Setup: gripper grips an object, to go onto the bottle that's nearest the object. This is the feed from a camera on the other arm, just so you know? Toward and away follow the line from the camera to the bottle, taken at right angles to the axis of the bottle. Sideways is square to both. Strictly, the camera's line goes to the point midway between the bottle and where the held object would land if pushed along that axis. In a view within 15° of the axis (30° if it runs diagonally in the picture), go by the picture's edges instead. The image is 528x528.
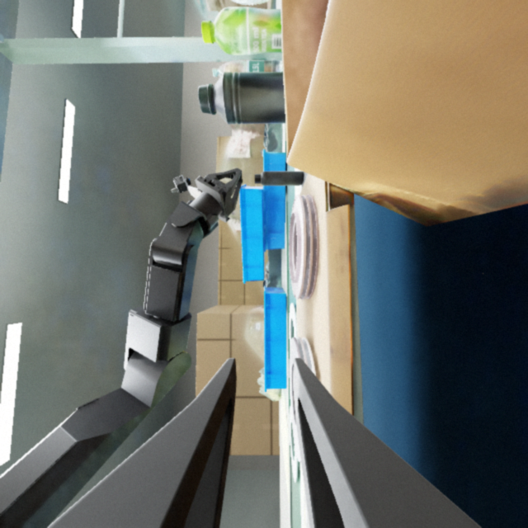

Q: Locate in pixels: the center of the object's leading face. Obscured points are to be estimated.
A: x=241, y=176
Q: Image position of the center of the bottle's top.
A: x=254, y=178
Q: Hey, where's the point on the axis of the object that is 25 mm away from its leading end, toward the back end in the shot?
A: x=230, y=176
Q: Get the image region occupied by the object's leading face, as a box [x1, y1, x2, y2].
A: [241, 169, 242, 182]
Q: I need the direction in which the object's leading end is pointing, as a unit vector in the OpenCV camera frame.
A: [1.00, -0.01, 0.01]
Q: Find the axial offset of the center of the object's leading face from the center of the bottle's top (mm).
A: 30.2 mm
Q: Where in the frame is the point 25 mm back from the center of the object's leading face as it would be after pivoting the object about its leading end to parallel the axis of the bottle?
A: x=230, y=176
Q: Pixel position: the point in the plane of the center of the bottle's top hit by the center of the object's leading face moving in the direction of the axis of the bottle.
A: x=254, y=175
